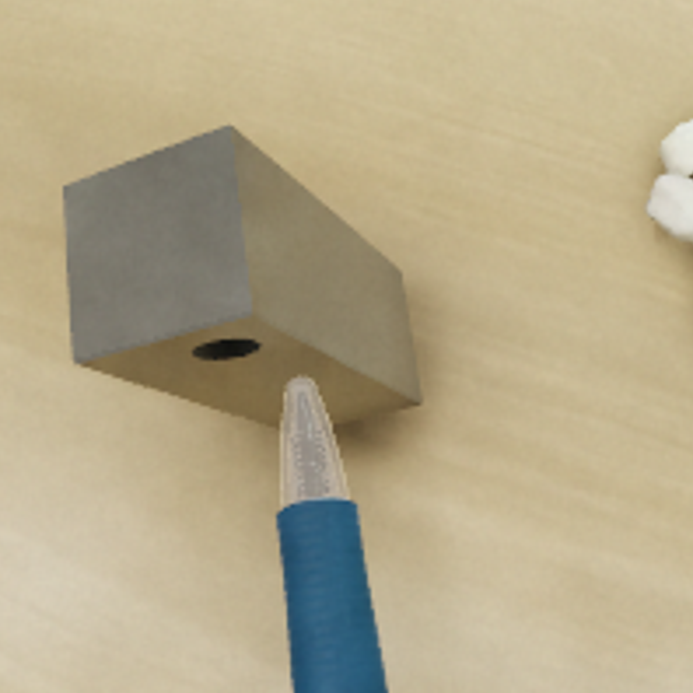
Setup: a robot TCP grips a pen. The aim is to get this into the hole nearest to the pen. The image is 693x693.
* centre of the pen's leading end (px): (299, 381)
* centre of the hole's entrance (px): (226, 349)
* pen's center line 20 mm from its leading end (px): (319, 521)
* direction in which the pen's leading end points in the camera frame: [-0.12, -0.91, 0.40]
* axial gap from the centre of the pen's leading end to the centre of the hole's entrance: 5 mm
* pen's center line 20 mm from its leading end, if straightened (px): (318, 526)
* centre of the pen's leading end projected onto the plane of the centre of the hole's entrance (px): (295, 348)
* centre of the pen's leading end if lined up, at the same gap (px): (230, 383)
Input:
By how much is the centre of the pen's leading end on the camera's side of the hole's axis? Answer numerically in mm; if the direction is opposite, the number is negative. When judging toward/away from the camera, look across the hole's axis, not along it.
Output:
-3
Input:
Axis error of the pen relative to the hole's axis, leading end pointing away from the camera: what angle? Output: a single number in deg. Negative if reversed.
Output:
10
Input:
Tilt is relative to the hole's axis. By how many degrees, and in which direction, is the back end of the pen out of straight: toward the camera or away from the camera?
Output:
10°, toward the camera
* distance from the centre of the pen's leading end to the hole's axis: 10 mm
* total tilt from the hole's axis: 10°
